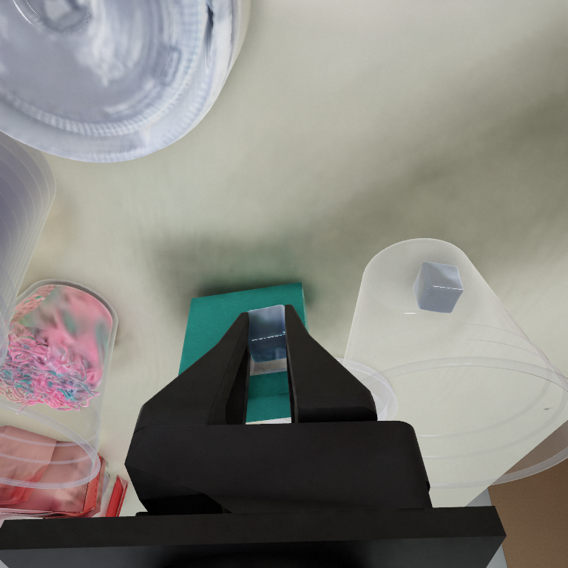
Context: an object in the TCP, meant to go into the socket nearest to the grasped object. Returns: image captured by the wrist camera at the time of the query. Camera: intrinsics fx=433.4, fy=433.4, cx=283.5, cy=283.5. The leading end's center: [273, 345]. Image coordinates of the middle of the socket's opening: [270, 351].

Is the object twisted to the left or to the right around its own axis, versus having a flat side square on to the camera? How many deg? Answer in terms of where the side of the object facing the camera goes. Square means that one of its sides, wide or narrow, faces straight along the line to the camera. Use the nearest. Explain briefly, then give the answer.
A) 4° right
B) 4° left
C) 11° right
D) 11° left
Across its leading end, its midline runs from [253, 348] to [293, 341]
Square to the camera, that would run from [253, 351] to [292, 338]
So it's rolled about 11° to the left
Answer: D
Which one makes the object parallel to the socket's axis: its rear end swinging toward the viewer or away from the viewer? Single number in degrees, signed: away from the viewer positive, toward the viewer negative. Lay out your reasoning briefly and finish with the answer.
Leading end at [273, 345]
10 mm back along its center line: [269, 332]
If it were straight, that would be at [268, 330]
The difference has a component of 1.5 px toward the viewer
At about 1.71 px/mm, that's 1.5 / 1.71 = 0.9 mm
Its rear end leans asin(0.9 / 10) = 5° that way, so its leading end points away from the viewer
Answer: 5
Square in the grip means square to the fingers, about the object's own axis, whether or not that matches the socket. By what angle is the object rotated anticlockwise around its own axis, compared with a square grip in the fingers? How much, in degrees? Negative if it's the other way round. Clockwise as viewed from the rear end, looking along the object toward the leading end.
5
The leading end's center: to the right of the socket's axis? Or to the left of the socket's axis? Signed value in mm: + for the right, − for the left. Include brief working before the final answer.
Leading end at [273, 345], socket at [270, 351]
Gap along the axis ≈ 6.2 mm
Pushed straight in, it lands at [275, 353]
Its miss has a component of 4.5 px to the right
Scale that way ≈ 2.15 px/mm
Offset = 4.5 / 2.15 = 2.1 mm
Answer: 2.1
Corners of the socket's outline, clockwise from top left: [248, 337], [291, 331], [293, 366], [247, 372]
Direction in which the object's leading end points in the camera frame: [0.16, 0.65, 0.74]
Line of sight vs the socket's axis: 39°
